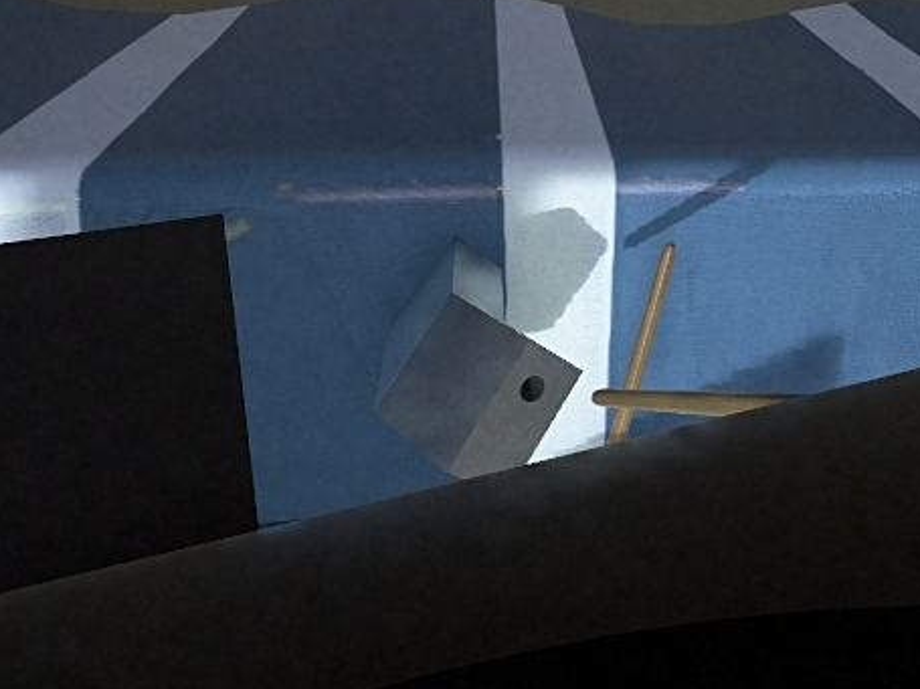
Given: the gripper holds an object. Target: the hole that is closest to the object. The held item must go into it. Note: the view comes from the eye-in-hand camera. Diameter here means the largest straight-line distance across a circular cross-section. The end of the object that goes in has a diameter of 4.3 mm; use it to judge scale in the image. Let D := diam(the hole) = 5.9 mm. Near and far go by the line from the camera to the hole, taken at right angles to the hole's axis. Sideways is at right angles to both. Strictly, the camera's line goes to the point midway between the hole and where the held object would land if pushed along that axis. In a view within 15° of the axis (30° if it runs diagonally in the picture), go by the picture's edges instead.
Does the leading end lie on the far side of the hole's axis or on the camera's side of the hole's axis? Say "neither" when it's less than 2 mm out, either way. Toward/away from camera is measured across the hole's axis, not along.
far side
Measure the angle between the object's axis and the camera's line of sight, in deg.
35
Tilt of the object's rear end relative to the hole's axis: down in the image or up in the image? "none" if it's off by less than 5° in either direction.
up
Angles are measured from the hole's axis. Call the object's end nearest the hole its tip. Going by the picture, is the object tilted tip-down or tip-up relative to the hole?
tip-down
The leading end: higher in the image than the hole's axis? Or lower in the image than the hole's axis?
higher
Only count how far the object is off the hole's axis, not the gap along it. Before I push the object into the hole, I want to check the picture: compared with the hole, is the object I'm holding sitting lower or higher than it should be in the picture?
higher
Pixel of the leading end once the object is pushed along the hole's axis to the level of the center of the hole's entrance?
(570,381)
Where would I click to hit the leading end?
(595,397)
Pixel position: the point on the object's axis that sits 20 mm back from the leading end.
(652,400)
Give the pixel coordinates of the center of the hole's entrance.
(532,388)
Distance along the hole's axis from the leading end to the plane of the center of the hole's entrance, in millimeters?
10.2 mm
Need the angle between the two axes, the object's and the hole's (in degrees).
17
